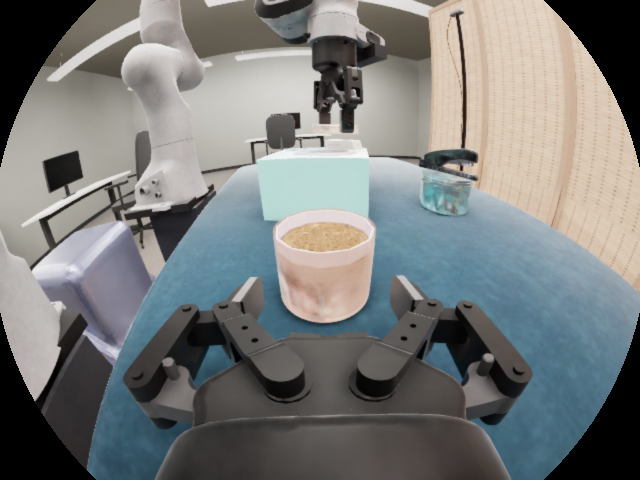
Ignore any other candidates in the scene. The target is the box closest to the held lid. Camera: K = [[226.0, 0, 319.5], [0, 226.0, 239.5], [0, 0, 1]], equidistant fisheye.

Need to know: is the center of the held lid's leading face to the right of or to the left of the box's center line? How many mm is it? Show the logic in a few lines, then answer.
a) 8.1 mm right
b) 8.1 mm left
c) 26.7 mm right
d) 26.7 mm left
Lower end at (334, 133), box at (319, 150)
Gap along the axis ≈ 30.4 mm
Pushed straight on, it lands at (335, 149)
Its miss has a component of 15.5 px to the right
Scale that way ≈ 0.58 px/mm
Offset = 15.5 / 0.58 = 26.7 mm
=> c
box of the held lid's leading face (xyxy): [310, 132, 358, 133]
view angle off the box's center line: 84 degrees
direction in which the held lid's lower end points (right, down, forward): [0.01, 0.88, 0.47]
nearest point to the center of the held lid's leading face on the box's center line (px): (318, 133)
